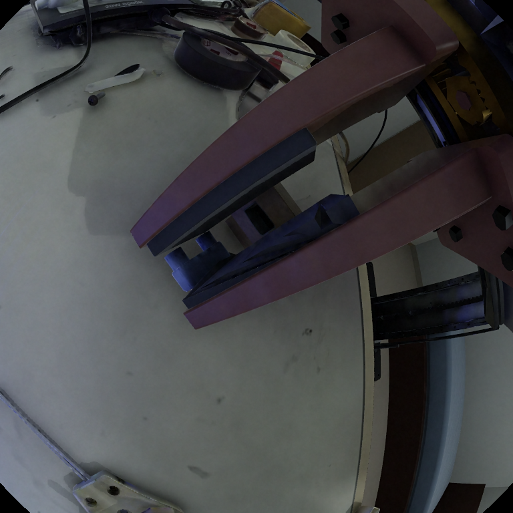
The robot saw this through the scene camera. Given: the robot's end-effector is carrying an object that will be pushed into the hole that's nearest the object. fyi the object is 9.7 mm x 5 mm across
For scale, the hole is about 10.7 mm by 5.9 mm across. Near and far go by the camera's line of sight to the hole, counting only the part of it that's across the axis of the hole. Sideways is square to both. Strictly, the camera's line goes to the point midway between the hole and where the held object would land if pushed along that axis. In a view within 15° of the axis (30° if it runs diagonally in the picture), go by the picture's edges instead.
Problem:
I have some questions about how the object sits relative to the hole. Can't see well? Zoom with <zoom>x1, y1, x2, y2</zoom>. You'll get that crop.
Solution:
<zoom>160, 120, 340, 300</zoom>
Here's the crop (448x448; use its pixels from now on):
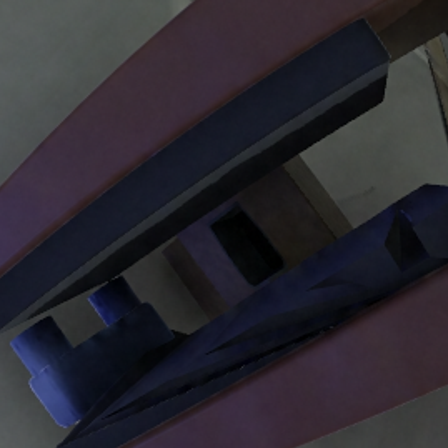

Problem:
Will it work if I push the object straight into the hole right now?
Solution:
Not yet. Tilt the object's tail end 7.0 deg nearer to the camera, pivoting on its leading end. Shift the object 8.2 mm nearer to the camera. Then slide it straight in.

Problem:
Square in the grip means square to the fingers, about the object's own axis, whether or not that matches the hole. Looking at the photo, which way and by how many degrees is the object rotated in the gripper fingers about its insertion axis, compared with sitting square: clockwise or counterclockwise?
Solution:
counterclockwise, 2.8°

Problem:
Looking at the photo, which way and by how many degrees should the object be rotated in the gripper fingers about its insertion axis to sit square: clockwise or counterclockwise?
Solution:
clockwise, 2.8°
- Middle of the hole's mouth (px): [246, 246]
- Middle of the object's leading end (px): [143, 312]
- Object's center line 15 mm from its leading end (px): [62, 368]
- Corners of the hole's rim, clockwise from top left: [207, 227], [239, 202], [286, 265], [253, 289]
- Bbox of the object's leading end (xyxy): [111, 271, 179, 352]
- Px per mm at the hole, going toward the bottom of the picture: 7.3
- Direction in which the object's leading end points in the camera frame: [0.39, -0.39, 0.84]
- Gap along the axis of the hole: 18.1 mm
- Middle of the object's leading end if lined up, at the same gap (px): [197, 275]
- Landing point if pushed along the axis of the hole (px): [200, 276]
